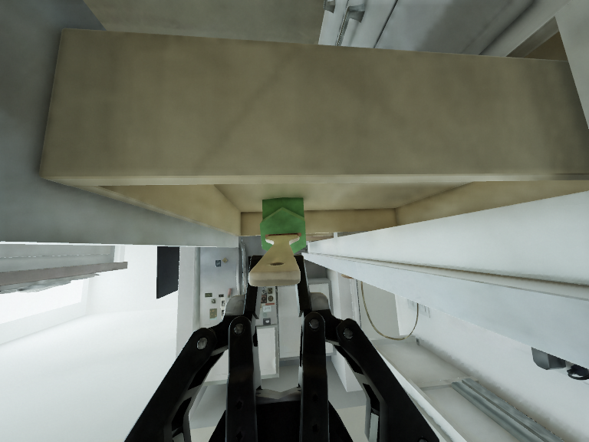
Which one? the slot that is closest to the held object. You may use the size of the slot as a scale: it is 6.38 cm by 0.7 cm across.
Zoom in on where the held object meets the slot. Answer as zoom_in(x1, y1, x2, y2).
zoom_in(200, 190, 340, 330)
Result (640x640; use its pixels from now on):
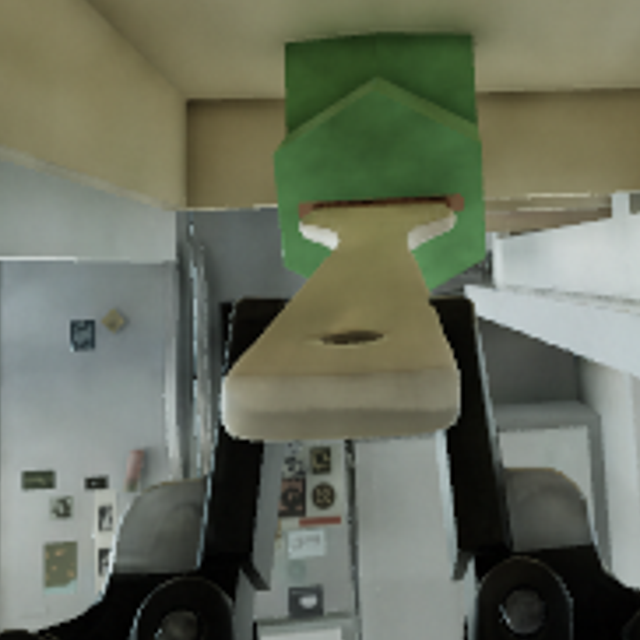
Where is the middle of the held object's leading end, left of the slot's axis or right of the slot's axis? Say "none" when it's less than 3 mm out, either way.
none
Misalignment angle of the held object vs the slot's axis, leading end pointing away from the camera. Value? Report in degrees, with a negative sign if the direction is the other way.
14.8
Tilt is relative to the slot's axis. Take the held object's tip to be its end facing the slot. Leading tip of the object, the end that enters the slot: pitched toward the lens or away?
Away
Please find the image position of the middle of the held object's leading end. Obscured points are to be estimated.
(379, 209)
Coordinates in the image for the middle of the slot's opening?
(381, 207)
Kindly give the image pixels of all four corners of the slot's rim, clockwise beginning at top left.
(311, 203), (449, 196), (450, 210), (312, 217)
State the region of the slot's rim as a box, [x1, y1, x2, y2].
[311, 196, 450, 217]
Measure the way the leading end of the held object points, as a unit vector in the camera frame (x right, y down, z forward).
[-0.05, 0.01, 1.00]
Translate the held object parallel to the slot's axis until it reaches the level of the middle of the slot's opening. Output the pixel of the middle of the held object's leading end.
(380, 206)
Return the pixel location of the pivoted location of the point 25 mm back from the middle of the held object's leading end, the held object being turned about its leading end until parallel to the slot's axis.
(376, 228)
